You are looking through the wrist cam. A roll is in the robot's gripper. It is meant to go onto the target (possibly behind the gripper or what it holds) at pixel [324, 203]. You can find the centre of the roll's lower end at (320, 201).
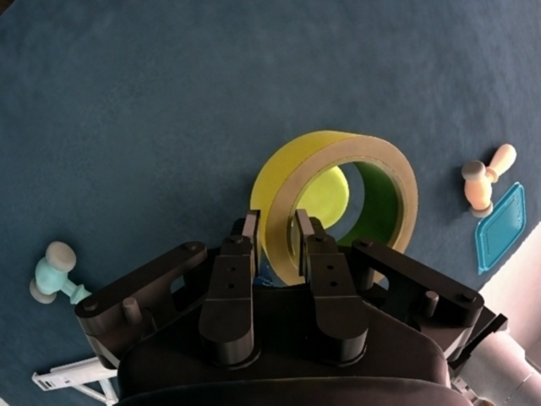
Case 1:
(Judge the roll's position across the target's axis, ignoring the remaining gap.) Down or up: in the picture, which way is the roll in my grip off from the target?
up
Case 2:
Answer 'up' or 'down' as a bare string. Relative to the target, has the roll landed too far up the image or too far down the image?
up
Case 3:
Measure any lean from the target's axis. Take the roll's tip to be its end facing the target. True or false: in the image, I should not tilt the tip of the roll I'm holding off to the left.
True
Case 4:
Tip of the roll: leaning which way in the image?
Left
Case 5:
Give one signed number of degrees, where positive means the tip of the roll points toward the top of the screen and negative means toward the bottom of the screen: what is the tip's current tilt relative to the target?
2
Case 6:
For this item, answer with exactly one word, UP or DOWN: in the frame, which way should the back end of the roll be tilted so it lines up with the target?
UP
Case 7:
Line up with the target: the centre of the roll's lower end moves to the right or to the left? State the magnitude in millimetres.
Right, 4 mm
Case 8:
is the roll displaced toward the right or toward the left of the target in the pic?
toward the left
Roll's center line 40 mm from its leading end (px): (345, 220)
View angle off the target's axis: 27 deg
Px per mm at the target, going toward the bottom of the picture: 1.3
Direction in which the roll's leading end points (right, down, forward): [-0.22, -0.29, 0.93]
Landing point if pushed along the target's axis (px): (319, 199)
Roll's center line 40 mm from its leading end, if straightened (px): (343, 218)
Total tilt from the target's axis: 3 deg
